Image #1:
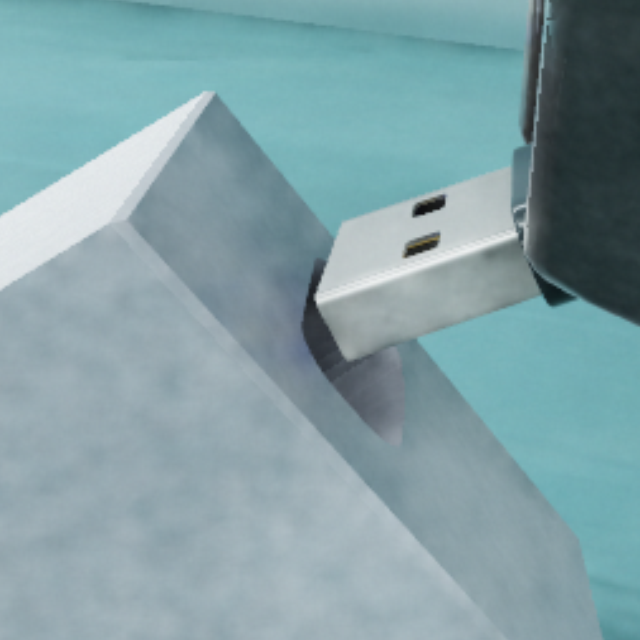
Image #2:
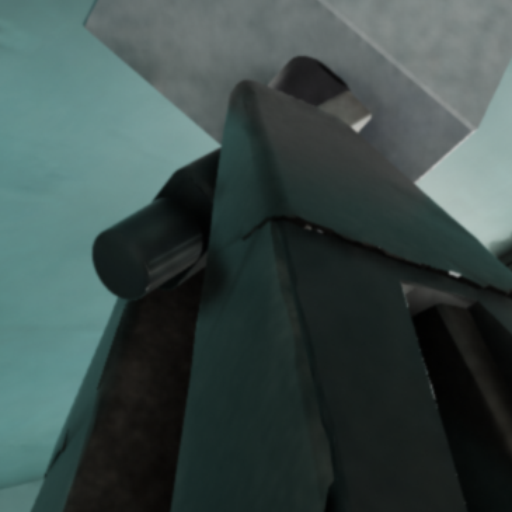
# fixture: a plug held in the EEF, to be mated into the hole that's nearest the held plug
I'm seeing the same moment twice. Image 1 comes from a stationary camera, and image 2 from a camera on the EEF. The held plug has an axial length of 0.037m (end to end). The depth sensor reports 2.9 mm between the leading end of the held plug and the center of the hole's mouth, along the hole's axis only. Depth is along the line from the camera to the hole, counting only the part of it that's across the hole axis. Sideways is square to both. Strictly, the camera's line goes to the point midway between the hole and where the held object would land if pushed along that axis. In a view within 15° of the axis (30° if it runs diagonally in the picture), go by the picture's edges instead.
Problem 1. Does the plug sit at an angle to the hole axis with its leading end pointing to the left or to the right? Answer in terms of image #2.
right

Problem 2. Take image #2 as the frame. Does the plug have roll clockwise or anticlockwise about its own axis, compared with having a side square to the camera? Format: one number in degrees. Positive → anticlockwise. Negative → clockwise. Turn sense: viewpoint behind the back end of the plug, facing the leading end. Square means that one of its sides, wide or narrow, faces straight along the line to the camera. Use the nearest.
14

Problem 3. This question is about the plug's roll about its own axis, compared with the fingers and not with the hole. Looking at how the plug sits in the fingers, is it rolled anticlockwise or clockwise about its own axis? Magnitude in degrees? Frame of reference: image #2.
1° anticlockwise

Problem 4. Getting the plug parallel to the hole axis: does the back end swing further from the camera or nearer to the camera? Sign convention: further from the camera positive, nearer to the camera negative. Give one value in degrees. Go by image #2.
7

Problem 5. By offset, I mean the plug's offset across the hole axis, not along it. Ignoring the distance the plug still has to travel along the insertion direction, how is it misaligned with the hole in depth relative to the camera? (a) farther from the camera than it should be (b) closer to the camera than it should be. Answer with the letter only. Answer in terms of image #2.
b

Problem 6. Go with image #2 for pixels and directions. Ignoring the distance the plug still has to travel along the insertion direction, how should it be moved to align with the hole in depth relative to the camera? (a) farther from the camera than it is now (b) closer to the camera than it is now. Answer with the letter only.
a
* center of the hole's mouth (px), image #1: (357, 348)
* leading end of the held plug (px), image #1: (345, 287)
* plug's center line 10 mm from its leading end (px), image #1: (501, 235)
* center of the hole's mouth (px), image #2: (296, 112)
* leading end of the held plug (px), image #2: (332, 133)
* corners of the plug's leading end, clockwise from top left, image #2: (347, 88), (373, 115), (317, 176), (293, 150)
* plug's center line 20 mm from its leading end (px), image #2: (236, 192)
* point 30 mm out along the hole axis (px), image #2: (167, 263)
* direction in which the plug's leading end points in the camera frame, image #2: [0.52, -0.24, 0.82]
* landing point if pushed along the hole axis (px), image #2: (340, 121)
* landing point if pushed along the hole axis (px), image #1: (305, 312)

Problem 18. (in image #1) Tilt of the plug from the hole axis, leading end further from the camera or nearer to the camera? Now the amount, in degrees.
2° further
